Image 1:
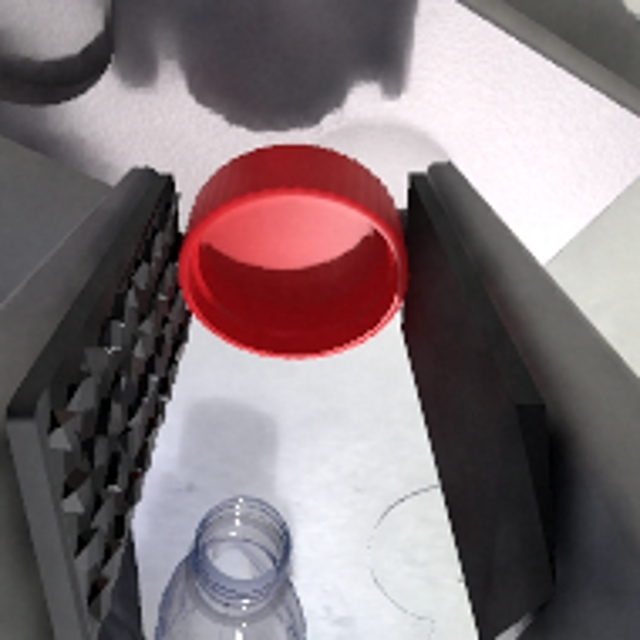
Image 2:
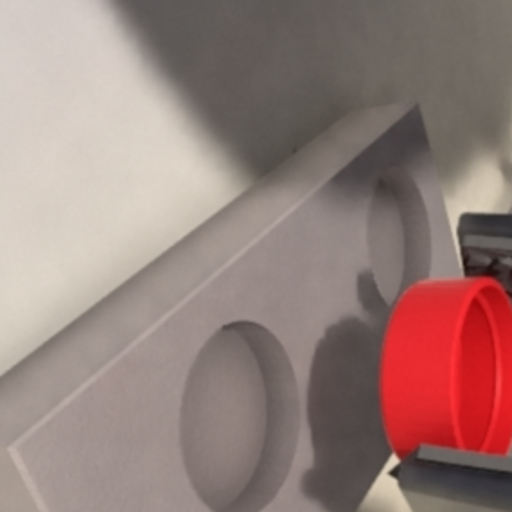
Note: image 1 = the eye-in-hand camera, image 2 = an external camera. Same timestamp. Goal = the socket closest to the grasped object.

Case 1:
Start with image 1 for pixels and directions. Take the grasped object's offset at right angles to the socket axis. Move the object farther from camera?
Yes
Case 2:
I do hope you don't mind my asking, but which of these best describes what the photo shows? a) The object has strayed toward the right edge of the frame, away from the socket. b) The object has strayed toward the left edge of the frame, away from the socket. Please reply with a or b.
b
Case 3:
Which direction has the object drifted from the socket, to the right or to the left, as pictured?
It has drifted to the left.
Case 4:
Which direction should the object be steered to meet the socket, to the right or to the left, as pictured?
It should be steered to the right.
